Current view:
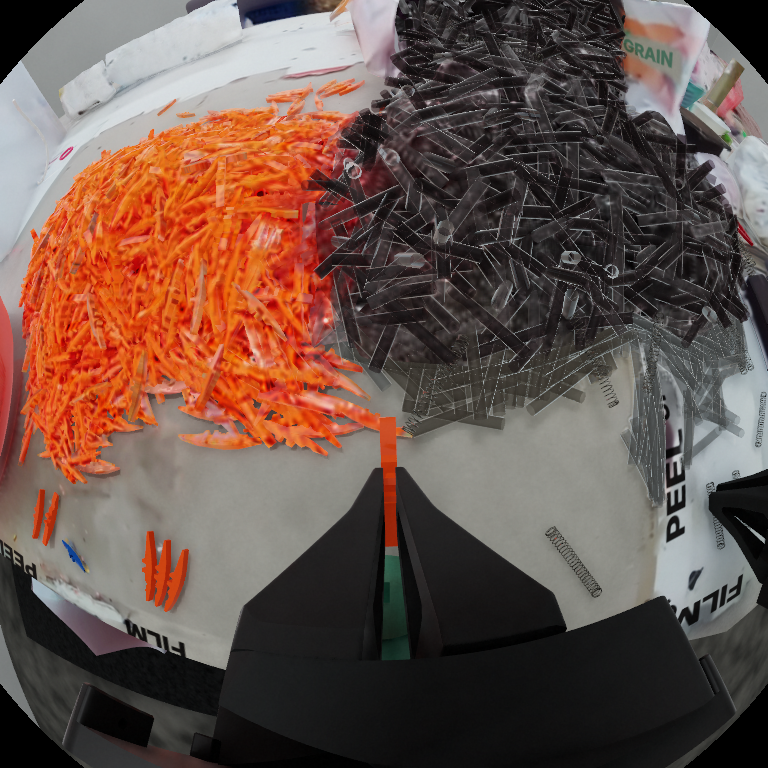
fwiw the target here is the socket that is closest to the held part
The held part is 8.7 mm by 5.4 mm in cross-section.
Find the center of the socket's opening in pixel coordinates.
(378, 592)
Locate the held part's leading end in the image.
(391, 545)
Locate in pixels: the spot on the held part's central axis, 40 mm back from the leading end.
(388, 441)
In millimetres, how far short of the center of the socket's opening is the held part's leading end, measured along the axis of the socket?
20.9 mm
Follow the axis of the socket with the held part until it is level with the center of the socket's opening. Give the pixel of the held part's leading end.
(392, 584)
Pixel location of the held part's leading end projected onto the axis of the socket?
(376, 553)
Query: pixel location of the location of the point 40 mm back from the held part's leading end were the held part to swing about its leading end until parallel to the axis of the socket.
(387, 446)
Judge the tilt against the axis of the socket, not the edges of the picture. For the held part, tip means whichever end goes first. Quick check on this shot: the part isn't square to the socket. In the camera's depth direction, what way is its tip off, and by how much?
Toward the camera, 8°
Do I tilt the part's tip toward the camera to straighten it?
No.
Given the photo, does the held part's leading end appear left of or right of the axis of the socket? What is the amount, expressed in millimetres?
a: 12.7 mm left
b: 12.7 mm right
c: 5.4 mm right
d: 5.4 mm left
c
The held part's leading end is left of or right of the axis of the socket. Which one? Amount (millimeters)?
right, 5.4 mm
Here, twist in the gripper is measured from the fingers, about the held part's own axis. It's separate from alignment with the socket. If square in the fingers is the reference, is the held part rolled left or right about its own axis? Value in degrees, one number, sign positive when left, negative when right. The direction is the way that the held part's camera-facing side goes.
0
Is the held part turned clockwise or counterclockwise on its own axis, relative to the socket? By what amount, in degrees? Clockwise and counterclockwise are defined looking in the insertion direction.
counterclockwise, 1 degree
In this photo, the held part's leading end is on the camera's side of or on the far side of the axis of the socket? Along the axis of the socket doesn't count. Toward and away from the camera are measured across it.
far side
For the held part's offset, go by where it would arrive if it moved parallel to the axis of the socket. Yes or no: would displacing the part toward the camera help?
Yes
